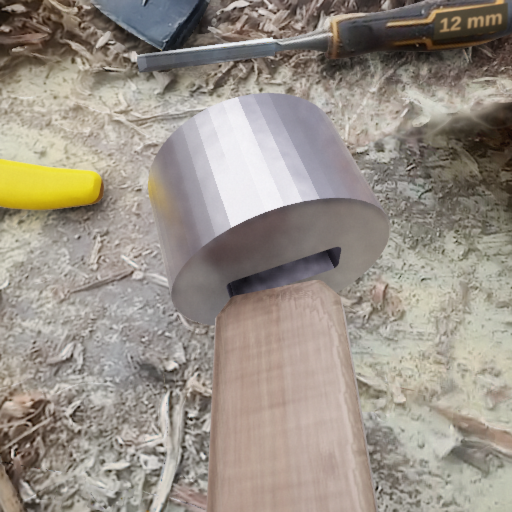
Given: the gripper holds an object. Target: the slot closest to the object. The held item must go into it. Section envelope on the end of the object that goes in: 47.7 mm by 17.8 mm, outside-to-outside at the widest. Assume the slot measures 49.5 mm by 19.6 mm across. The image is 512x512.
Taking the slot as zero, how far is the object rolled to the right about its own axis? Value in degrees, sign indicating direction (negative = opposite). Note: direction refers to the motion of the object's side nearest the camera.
-11
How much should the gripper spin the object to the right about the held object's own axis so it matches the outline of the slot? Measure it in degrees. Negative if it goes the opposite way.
11
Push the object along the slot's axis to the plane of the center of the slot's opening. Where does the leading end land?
(268, 271)
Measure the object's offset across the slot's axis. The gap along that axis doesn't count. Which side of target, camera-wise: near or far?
Near.
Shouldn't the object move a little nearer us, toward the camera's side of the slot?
No
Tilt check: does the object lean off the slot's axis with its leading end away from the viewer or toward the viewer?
Away
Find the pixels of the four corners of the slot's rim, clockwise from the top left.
(223, 284), (341, 245), (338, 267), (232, 303)
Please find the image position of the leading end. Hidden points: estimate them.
(278, 297)
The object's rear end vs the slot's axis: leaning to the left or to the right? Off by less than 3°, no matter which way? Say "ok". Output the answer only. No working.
Left
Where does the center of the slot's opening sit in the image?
(284, 275)
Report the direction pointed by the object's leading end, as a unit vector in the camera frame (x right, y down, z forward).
[-0.02, -0.79, 0.61]
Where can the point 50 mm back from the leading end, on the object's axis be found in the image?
(286, 434)
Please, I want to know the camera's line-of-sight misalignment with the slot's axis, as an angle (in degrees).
64°
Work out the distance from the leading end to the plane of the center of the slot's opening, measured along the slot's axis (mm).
11.8 mm
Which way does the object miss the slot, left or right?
left
